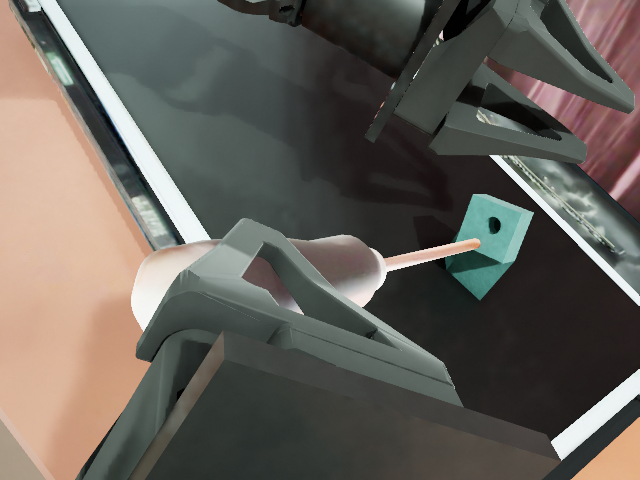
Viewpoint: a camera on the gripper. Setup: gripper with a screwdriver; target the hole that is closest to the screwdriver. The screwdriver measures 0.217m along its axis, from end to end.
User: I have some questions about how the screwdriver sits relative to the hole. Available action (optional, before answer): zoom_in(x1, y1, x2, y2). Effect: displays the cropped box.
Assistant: zoom_in(450, 190, 550, 290)
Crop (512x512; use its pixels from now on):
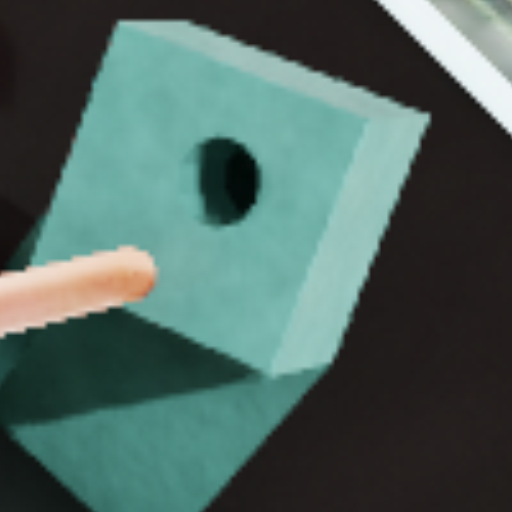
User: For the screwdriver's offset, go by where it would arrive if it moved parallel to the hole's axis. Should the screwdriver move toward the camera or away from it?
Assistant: toward
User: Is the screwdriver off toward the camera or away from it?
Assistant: away
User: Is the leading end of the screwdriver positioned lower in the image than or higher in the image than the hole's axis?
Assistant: Lower
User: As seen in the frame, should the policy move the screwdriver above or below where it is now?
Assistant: Above
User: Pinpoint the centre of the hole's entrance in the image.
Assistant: [218, 182]
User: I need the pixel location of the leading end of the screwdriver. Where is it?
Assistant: [130, 274]
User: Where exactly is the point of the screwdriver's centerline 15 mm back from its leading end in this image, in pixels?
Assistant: [72, 284]
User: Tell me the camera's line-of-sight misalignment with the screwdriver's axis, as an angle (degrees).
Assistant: 24
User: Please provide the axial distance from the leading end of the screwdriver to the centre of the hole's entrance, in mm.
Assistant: 4.9
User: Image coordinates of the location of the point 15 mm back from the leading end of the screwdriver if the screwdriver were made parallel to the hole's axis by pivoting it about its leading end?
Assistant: [70, 283]
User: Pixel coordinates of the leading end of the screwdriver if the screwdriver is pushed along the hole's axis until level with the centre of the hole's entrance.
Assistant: [149, 271]
